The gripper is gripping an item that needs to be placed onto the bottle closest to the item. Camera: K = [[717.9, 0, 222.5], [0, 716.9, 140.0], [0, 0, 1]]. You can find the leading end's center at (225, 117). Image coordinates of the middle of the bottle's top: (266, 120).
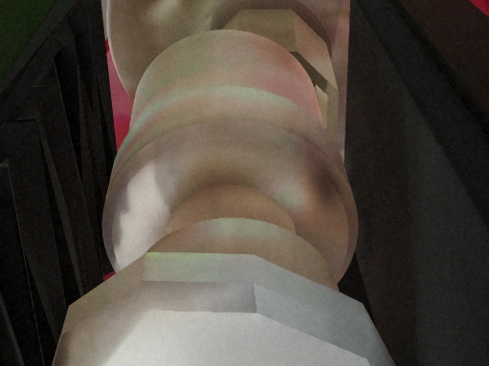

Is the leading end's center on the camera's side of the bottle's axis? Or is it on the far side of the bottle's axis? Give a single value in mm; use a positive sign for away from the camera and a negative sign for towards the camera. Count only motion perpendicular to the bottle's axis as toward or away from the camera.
-1

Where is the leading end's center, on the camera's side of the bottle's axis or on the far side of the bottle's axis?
camera's side

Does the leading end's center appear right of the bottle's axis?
no

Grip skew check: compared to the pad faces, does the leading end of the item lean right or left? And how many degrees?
1.2° right

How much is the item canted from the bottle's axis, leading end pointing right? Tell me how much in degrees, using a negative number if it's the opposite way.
-2.2

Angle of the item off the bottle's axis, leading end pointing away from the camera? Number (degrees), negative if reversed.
-3.2

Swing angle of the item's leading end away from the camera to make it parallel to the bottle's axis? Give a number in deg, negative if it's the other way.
3.2

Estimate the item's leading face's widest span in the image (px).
185

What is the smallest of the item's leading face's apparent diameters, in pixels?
165

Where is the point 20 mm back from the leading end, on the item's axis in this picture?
(223, 204)

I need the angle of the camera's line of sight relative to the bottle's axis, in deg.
23.3

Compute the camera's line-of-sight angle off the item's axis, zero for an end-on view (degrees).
26.4

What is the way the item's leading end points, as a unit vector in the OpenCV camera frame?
[0.01, -0.47, 0.88]

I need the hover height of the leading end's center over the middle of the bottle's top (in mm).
3

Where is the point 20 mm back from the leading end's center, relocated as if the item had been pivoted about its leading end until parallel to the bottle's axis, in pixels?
(216, 194)

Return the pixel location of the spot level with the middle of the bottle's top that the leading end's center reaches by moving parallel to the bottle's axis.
(227, 108)

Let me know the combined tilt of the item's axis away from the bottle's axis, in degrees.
3.9
